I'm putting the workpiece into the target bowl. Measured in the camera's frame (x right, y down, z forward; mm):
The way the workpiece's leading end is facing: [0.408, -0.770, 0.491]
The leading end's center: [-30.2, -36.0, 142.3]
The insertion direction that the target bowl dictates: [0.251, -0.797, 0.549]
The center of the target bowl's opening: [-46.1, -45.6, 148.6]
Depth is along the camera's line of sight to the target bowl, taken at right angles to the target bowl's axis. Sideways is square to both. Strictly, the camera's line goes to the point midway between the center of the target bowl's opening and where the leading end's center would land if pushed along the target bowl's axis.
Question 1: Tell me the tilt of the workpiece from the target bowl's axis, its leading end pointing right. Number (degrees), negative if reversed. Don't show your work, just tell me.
6.8

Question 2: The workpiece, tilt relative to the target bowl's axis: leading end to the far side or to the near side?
Near side

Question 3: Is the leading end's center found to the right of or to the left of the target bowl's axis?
Right
